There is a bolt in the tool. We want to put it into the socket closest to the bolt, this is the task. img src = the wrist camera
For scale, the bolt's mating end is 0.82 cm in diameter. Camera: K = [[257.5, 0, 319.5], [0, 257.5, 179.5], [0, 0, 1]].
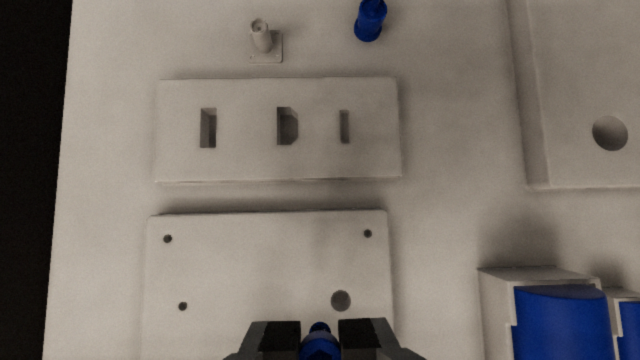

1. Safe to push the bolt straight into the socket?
Not yet. Tilt the bolt's back end 9.5° further from the camera, pivoting on its leading end. Move the bolt 10.4 mm to the right and 4.0 mm nearer to the camera. Then push it straight in.

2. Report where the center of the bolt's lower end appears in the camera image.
(320, 333)

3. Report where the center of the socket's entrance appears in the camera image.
(340, 300)

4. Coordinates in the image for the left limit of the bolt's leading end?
(308, 335)

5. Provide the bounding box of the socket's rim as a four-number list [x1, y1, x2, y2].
[330, 290, 350, 311]

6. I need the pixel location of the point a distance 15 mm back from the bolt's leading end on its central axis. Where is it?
(320, 347)

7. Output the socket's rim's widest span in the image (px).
21

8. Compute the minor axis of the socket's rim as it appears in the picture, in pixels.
20

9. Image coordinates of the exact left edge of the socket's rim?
(330, 302)

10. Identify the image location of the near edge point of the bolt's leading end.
(318, 321)

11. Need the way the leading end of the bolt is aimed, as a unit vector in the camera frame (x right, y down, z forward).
[0.00, 0.27, 0.96]

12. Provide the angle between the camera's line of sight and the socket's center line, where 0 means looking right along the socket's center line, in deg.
19.6

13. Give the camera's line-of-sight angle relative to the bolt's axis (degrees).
15.2

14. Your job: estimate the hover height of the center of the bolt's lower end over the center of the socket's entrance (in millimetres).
17.6
